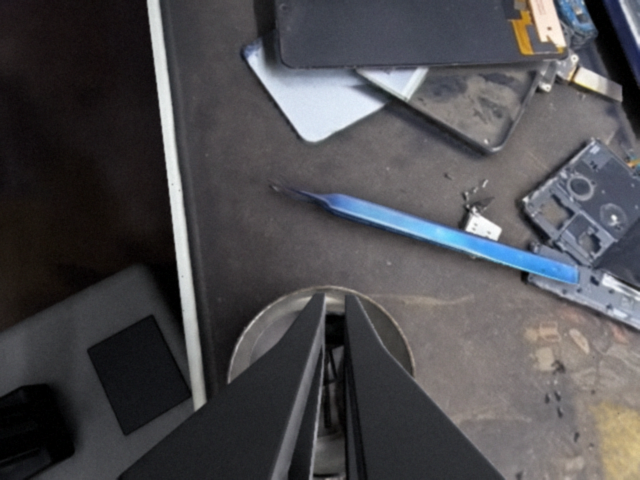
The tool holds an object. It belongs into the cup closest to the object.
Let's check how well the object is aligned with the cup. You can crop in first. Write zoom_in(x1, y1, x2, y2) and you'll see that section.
zoom_in(110, 90, 500, 480)
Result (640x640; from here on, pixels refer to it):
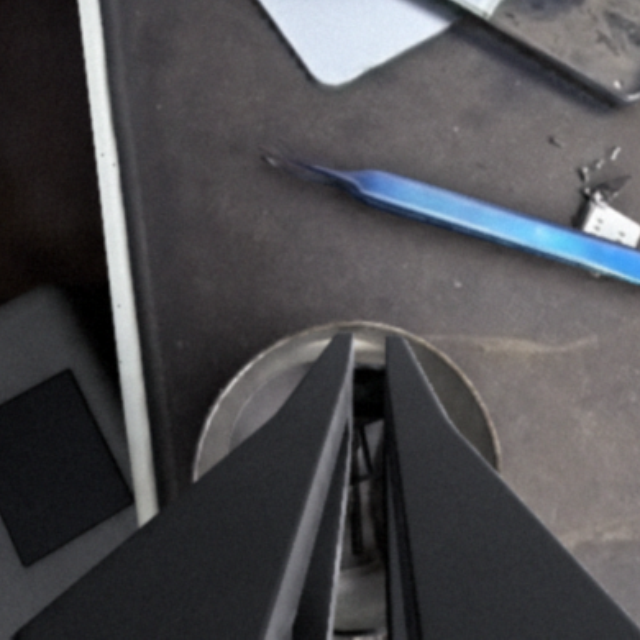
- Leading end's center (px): (368, 386)
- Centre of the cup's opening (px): (349, 471)
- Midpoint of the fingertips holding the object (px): (369, 359)
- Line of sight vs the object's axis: 10.9 degrees
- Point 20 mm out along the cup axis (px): (360, 477)
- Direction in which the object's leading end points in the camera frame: [0.02, 0.02, 1.00]
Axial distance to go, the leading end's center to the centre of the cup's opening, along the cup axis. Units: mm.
Unclear when looking along the axis: probably 0 to 10 mm. A side view would settle it.
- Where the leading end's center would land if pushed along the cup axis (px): (367, 386)
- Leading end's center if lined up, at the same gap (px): (350, 471)
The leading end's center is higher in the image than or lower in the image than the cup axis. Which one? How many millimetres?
Higher, 15 mm
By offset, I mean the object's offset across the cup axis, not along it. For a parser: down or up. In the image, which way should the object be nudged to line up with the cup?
down
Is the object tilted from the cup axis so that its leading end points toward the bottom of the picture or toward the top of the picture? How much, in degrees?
Up, 15.1 degrees
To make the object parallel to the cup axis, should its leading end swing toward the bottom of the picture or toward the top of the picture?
Down
